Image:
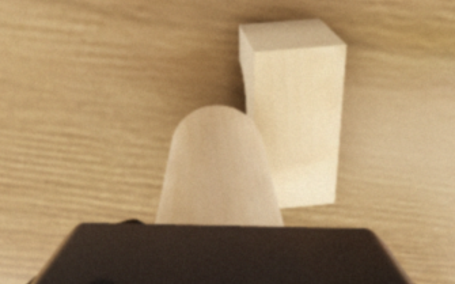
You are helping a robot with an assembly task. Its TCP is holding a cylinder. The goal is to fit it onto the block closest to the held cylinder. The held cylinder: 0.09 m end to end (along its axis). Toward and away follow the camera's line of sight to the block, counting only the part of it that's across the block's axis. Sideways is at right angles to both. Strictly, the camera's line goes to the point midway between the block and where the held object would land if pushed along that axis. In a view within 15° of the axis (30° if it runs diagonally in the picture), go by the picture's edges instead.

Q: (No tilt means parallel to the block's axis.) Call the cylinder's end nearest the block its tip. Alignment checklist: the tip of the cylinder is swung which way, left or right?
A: right
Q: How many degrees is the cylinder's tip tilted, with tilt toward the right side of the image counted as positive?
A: 3.1°
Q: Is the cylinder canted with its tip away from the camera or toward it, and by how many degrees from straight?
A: Tip away from the camera, 10.6°
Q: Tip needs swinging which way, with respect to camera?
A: Toward the camera.
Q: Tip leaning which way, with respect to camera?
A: Away from the camera.
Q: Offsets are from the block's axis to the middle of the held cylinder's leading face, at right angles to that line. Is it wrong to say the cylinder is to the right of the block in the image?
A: Yes
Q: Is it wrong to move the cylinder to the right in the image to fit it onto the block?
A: No
